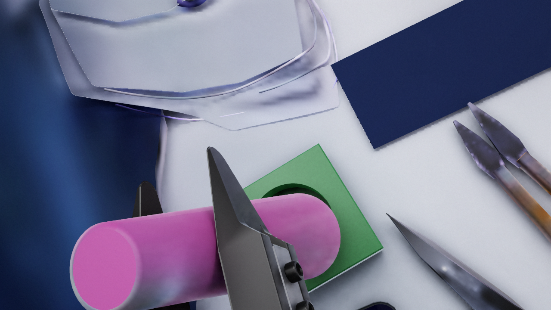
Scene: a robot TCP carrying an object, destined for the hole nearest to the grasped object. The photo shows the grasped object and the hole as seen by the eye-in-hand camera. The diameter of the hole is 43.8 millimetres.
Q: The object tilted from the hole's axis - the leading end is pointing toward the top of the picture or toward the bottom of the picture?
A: Up

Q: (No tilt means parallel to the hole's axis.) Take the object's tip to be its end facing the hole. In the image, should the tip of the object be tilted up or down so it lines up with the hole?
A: down

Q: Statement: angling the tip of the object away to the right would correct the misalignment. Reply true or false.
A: false

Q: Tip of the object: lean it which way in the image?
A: Left

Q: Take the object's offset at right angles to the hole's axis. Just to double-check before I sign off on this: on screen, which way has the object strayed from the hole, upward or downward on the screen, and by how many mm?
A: Downward, 7 mm

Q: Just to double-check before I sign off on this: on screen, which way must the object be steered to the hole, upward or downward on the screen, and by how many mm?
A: Upward, 7 mm

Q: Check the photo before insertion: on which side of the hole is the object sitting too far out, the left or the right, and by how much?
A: The right, 7 mm

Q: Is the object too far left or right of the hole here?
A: right

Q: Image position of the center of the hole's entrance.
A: [291, 225]

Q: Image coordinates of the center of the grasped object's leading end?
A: [298, 236]

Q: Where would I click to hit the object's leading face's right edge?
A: [340, 235]

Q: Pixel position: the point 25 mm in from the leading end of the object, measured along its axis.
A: [279, 239]

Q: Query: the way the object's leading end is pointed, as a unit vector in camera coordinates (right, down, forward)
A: [0.36, 0.11, 0.93]

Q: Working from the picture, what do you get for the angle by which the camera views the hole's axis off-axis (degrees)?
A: 11.2

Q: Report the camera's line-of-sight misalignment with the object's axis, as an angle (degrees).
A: 18.5

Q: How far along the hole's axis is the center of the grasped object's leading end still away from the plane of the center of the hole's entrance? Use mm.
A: Hard to tell from nearly end-on: about 13 to 38 mm. A side view would help.

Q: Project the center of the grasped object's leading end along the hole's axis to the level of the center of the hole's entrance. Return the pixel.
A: [305, 239]

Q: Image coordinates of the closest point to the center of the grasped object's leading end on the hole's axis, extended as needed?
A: [284, 221]
